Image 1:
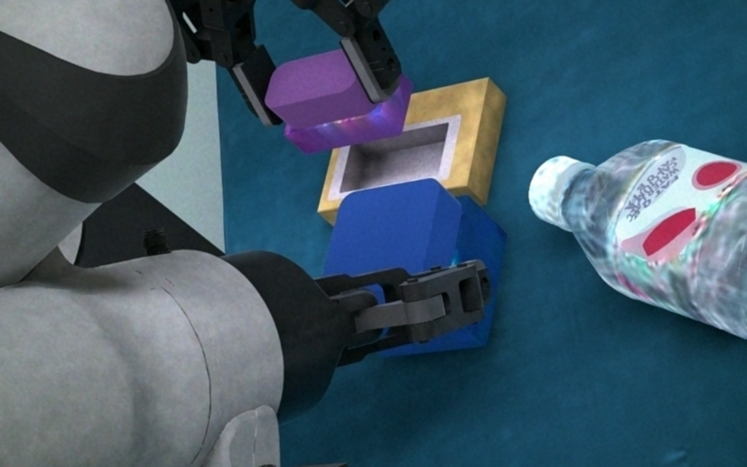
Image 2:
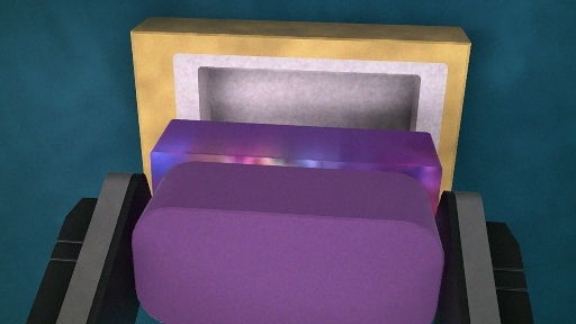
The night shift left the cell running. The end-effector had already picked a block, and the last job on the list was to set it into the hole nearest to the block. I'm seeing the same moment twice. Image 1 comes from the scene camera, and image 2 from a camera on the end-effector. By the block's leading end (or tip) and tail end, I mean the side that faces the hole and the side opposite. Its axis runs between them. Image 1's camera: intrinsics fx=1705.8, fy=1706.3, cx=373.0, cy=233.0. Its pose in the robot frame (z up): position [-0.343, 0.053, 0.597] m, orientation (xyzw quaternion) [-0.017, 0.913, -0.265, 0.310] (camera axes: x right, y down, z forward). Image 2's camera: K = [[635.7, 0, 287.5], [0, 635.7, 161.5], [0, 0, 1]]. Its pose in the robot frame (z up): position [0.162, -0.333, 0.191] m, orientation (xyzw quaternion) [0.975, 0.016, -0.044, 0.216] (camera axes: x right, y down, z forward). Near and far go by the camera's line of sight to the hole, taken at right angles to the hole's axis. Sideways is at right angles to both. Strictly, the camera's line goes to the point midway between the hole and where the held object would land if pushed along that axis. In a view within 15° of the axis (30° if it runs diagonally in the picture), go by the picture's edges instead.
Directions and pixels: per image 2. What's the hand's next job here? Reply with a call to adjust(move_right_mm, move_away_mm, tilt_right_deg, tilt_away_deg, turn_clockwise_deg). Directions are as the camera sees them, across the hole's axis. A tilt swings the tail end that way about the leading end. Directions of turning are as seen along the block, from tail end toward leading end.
adjust(-0.4, -2.8, -1, 0, -1)

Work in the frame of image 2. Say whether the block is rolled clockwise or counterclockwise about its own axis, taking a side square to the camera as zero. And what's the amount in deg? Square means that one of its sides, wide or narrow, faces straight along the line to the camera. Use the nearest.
Counterclockwise, 5 degrees
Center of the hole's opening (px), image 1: (393, 158)
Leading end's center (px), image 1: (358, 119)
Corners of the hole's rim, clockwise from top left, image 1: (351, 142), (449, 122), (438, 175), (338, 193)
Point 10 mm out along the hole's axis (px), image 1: (382, 148)
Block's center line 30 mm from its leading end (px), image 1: (323, 86)
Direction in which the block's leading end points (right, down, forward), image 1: [0.57, 0.49, 0.66]
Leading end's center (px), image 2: (297, 184)
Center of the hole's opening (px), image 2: (306, 124)
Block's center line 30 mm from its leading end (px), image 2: (288, 251)
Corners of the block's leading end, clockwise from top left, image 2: (169, 118), (432, 132), (417, 246), (175, 231)
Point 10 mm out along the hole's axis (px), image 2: (304, 137)
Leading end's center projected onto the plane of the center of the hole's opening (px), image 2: (306, 133)
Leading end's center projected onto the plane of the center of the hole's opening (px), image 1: (394, 153)

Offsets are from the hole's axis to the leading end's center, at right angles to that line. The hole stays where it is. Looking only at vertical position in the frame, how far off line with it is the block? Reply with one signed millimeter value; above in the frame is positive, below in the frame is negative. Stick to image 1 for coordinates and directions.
+2.1 mm

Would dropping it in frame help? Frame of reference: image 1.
Yes
